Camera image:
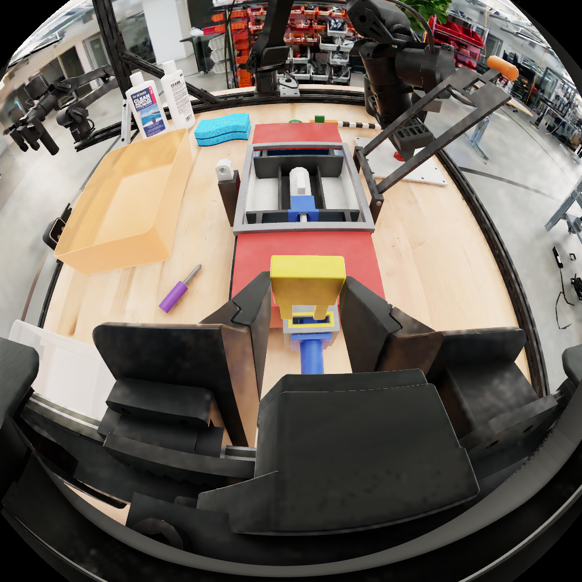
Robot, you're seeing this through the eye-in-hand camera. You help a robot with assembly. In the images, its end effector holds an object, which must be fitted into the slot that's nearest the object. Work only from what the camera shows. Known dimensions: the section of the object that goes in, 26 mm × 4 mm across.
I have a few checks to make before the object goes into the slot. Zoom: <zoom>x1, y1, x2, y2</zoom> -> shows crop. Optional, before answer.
<zoom>220, 220, 370, 370</zoom>
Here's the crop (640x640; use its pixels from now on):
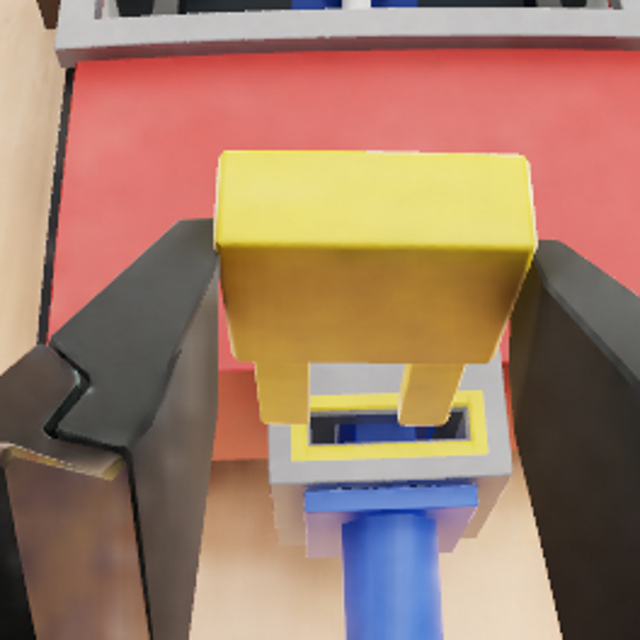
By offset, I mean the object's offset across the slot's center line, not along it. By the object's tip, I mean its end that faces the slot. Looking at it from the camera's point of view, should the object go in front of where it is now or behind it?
behind
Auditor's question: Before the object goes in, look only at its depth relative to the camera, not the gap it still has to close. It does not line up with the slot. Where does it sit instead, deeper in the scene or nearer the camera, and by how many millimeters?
Nearer the camera, 11.1 mm
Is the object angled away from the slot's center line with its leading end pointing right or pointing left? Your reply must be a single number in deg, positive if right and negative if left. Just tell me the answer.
0
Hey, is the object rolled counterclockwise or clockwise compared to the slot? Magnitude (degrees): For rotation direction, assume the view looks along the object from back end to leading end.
clockwise, 2°
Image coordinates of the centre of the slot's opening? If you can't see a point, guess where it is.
[388, 425]
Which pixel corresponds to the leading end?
[353, 420]
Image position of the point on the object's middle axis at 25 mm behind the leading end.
[360, 350]
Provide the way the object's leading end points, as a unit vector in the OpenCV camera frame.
[0.01, 0.44, 0.90]
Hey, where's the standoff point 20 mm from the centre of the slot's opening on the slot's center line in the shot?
[396, 381]
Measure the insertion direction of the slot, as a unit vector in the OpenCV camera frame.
[0.01, 0.45, 0.89]
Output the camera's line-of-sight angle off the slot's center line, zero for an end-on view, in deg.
20°
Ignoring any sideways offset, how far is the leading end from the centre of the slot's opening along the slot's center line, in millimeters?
30.1 mm
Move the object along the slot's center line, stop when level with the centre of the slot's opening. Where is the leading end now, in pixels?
[347, 481]
